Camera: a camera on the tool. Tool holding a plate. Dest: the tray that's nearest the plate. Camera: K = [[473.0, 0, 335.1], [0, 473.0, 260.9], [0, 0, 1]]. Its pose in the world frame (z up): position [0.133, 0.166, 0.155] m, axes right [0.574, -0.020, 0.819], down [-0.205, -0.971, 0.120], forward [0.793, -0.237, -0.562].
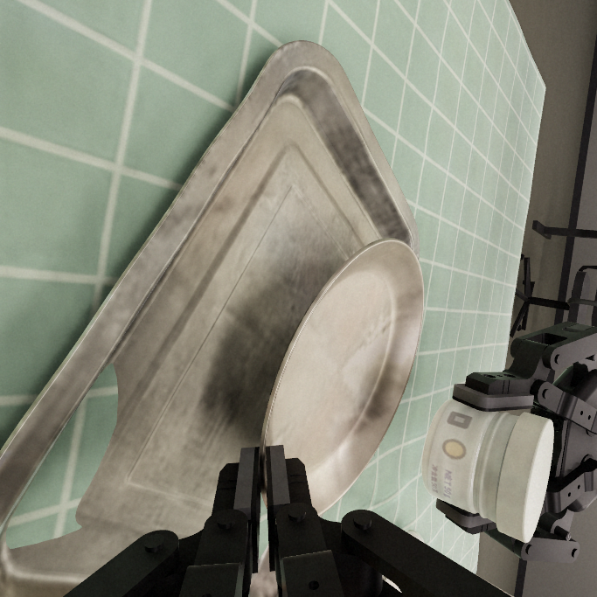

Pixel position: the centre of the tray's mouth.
(286, 354)
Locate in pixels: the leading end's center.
(339, 369)
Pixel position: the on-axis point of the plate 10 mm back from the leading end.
(356, 377)
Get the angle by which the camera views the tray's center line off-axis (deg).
53 degrees
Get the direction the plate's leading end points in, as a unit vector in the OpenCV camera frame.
[-0.82, -0.26, 0.51]
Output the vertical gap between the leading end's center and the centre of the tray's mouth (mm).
16 mm
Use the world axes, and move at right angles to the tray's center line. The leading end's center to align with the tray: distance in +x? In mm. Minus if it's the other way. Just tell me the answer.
-20
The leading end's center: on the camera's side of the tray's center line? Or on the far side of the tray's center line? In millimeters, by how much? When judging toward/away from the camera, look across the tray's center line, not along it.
Far side, 24 mm
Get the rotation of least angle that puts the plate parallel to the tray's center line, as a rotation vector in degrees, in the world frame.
[-8, -1, 0]
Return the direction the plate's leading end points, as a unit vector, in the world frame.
[-0.01, 0.14, -0.99]
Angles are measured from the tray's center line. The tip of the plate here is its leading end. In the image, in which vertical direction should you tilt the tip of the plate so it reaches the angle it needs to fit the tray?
Down
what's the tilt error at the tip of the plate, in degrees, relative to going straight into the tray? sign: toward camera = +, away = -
+5°
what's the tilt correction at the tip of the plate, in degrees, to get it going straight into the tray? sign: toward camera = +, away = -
-5°
